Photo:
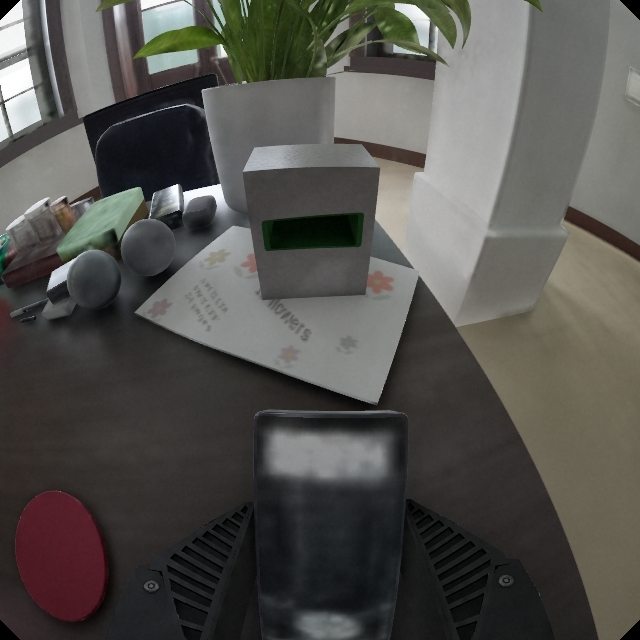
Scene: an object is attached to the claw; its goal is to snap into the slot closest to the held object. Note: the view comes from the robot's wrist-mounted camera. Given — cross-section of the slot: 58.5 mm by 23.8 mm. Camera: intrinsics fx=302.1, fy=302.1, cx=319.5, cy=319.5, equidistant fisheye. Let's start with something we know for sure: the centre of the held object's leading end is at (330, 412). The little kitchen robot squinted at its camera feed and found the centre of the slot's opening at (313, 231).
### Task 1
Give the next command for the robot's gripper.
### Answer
Swing the object's tail end 6° to the right and 29° nearer to the camera, pivoting on its leading end. Then guide it straight in.

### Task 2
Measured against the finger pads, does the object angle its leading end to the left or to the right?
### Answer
Right

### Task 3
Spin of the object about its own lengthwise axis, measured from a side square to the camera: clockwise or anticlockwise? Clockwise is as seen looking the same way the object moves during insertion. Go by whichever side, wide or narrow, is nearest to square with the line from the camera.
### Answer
Clockwise
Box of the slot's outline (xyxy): [267, 214, 358, 248]
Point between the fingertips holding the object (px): (328, 523)
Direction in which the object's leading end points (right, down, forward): [0.01, -0.97, 0.25]
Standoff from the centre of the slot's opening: 125 mm
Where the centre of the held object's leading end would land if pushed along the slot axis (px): (312, 231)
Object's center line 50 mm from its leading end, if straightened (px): (344, 552)
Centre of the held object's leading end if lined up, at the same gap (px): (331, 412)
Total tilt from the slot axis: 29°
